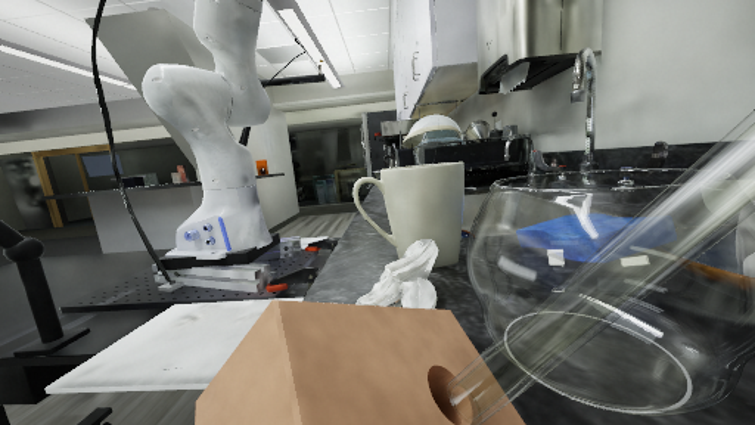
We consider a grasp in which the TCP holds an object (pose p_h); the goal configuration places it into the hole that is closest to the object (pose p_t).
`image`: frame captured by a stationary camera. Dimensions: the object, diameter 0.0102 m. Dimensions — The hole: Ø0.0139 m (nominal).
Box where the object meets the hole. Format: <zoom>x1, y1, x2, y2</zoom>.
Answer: <zoom>400, 225, 600, 425</zoom>
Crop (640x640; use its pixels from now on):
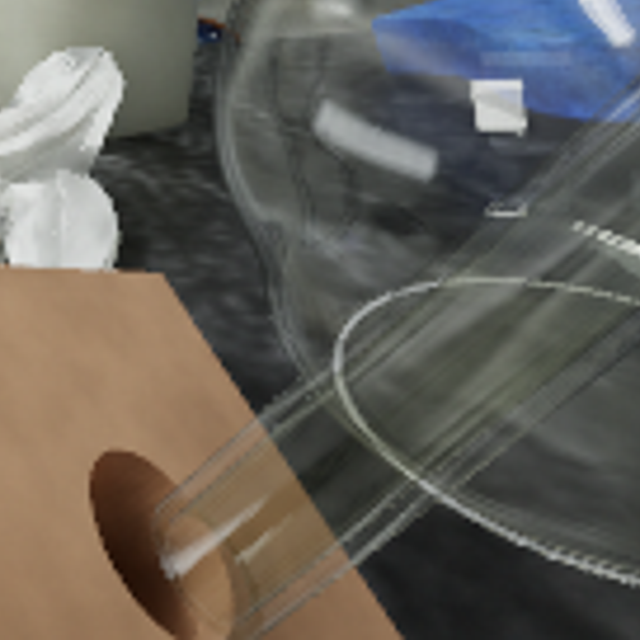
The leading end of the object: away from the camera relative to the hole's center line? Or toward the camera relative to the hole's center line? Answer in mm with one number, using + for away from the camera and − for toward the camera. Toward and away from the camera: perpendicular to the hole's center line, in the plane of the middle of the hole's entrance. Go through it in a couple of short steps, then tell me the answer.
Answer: Leading end at [206, 568], hole at [161, 541]
Gap along the axis ≈ 0.9 mm
Pushed straight in, it lands at [198, 574]
Its miss has a component of 14.3 px away from the camera
Scale that way ≈ 7.13 px/mm
Offset = 14.3 / 7.13 = 2.0 mm
Final answer: +2.0
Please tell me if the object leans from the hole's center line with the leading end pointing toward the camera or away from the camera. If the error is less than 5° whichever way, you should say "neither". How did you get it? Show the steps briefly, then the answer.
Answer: If it were straight, the object would be seen about 59° from end-on
It's seen about 57° from end-on
Its rear end leans 59 - 57 = 2° toward the camera, so its leading end points away from the camera
Final answer: neither
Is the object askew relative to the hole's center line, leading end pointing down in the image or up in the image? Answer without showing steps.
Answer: down
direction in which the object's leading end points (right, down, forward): [-0.55, 0.77, 0.33]
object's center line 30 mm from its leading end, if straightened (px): [536, 332]
